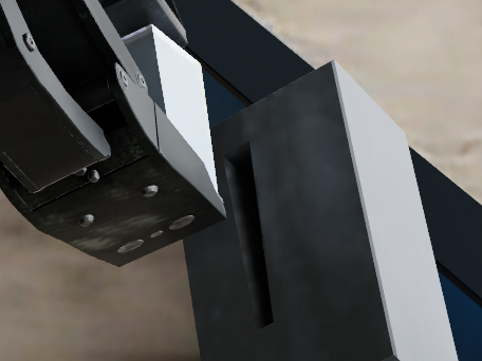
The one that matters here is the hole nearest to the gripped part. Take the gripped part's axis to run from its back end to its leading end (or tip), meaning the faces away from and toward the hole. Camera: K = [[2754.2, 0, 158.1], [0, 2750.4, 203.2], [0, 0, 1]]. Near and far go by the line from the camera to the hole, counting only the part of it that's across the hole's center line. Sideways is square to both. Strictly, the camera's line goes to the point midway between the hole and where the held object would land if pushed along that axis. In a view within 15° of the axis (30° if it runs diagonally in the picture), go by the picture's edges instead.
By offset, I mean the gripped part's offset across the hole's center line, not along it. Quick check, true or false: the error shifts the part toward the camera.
False
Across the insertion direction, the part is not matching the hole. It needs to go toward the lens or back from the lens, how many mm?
Toward the lens, 16.1 mm.
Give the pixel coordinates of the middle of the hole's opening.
(253, 233)
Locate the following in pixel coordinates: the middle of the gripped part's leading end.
(209, 138)
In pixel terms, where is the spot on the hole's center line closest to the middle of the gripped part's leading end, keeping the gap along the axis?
(217, 199)
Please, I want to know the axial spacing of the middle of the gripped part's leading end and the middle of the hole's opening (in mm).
14.5
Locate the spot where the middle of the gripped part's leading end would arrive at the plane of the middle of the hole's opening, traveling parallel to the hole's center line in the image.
(245, 172)
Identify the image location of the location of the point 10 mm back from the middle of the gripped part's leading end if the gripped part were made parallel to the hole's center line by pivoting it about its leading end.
(184, 115)
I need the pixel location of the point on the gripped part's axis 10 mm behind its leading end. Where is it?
(184, 114)
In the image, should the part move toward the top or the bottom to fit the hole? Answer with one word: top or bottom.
bottom
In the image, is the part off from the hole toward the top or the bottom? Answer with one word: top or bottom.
top
